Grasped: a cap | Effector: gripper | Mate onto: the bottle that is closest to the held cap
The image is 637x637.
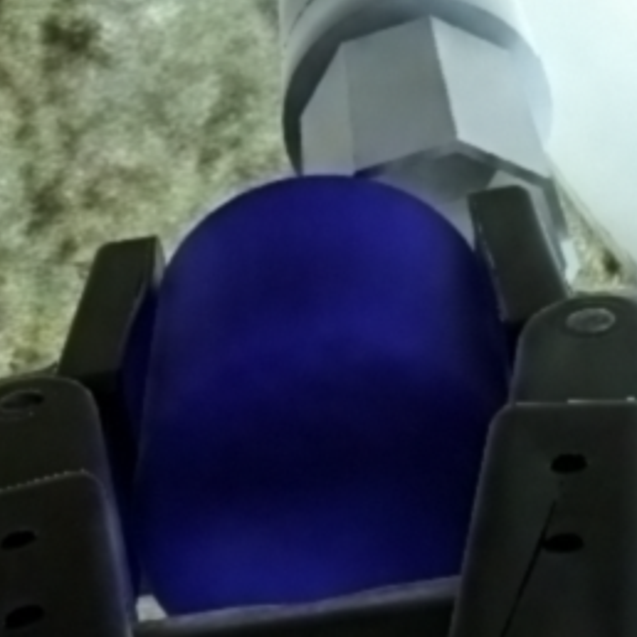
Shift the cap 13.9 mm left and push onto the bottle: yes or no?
No. That move goes the wrong way. Move the cap 13.9 mm right. Then slide it straight on.
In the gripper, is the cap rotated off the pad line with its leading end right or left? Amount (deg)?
right, 1°
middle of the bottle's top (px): x=444, y=262
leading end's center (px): x=323, y=325
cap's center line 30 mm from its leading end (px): x=330, y=517
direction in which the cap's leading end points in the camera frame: [-0.02, -0.34, 0.94]
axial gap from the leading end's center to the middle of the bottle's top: 7.7 mm
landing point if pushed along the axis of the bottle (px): x=320, y=284
